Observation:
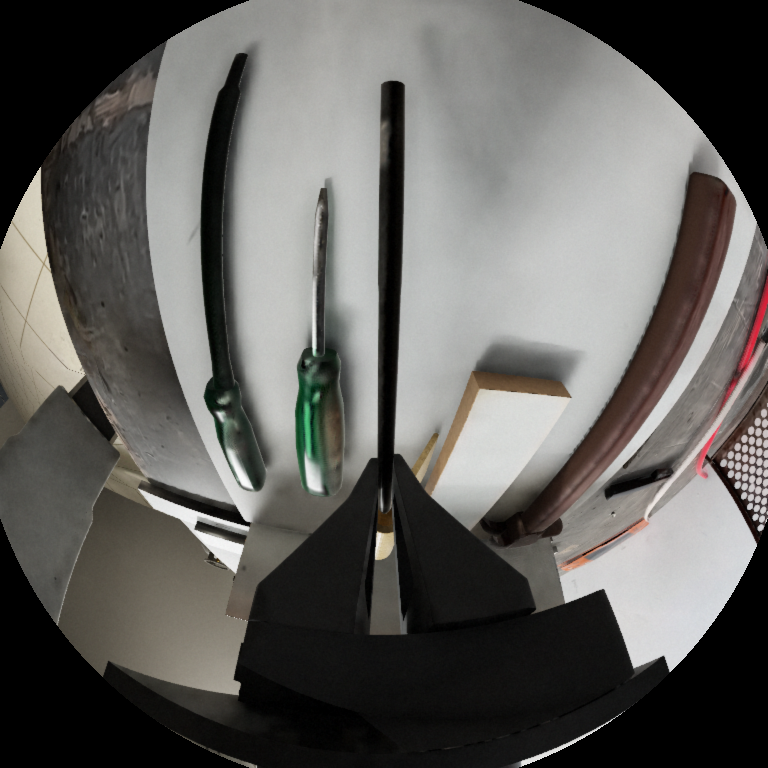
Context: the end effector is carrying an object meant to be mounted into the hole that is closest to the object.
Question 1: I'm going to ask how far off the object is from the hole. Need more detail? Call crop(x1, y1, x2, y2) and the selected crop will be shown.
crop(330, 450, 430, 550)
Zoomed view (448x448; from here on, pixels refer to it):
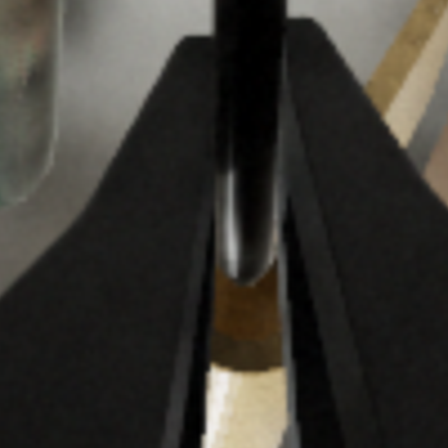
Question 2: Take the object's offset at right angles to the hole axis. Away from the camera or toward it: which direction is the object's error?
Away from the camera.
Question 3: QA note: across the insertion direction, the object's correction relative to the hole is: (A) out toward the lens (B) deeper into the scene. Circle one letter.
A
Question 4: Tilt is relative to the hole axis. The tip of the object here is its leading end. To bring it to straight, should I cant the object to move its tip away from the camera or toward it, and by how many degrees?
Tip away from the camera, 9°
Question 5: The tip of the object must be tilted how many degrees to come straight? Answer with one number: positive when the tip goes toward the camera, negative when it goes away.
-9°
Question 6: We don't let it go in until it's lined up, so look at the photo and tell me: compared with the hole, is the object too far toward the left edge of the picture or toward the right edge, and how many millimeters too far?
Toward the left edge, 0.9 mm
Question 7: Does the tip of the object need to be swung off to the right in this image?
No.
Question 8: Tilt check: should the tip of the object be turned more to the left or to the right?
left
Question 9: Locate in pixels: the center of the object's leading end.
[243, 280]
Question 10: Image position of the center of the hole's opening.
[247, 300]
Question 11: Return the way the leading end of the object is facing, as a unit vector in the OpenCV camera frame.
[-0.01, 0.88, 0.47]
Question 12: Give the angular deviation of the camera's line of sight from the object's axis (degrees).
36
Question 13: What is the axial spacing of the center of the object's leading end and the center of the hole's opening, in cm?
0.18
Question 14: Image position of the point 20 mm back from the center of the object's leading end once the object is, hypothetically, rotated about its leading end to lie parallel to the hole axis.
[263, 190]
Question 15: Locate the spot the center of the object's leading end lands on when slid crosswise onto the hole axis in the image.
[248, 293]
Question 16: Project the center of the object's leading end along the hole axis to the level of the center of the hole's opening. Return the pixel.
[241, 287]
